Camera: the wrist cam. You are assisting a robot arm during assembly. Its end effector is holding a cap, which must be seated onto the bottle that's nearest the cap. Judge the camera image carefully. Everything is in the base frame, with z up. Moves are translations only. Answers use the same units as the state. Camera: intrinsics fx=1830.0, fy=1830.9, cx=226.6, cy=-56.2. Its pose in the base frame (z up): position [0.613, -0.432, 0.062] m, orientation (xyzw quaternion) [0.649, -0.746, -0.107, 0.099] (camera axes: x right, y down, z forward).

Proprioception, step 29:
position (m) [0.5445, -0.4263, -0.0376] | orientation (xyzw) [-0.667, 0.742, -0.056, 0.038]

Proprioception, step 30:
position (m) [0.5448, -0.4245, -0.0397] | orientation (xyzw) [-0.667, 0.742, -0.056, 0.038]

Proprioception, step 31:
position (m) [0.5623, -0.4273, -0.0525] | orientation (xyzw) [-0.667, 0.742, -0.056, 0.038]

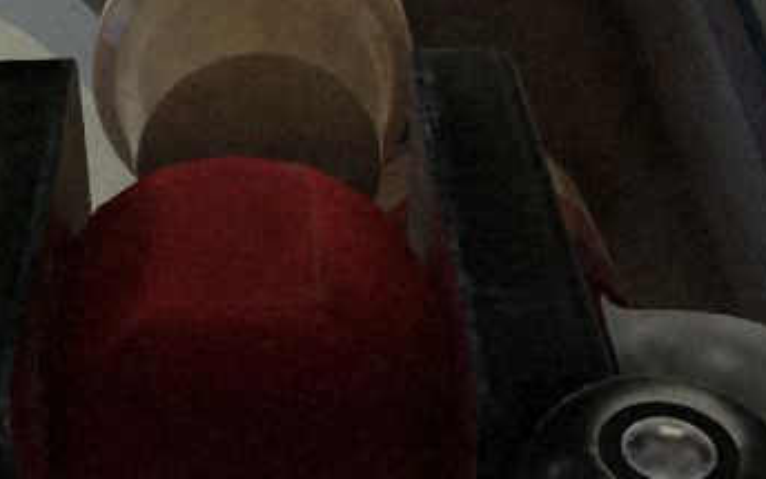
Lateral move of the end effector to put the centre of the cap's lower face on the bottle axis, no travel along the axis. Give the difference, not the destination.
[0.0024, -0.0019, 0.0000]

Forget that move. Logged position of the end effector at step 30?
[0.5448, -0.4245, -0.0397]
